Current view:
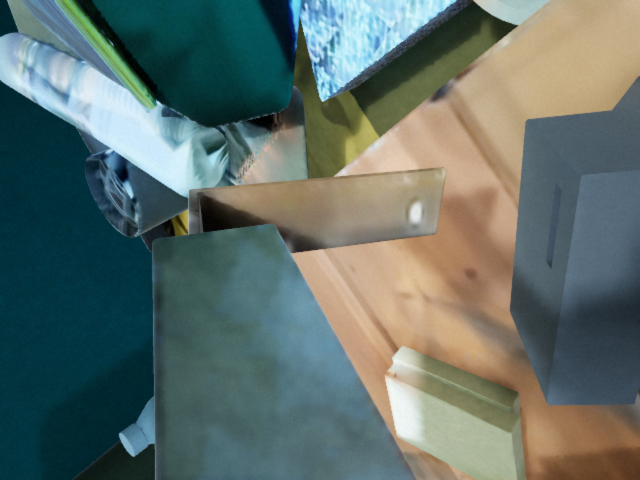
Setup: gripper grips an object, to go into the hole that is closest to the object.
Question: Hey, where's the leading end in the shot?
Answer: (440, 201)
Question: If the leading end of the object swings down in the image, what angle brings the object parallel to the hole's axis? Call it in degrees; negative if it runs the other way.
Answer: 1
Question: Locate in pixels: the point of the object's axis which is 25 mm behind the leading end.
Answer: (350, 209)
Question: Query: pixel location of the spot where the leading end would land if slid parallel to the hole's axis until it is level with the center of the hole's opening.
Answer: (529, 194)
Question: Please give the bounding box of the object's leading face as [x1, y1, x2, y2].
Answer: [433, 166, 448, 235]
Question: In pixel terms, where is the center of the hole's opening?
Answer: (553, 227)
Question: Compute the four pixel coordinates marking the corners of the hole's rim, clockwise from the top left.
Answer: (555, 182), (561, 189), (551, 269), (545, 260)
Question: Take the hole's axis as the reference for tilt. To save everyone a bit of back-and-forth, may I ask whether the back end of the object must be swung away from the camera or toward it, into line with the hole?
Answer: Away
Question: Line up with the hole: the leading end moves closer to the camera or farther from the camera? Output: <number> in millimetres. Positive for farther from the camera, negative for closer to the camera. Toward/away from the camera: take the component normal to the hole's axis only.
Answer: -15.8
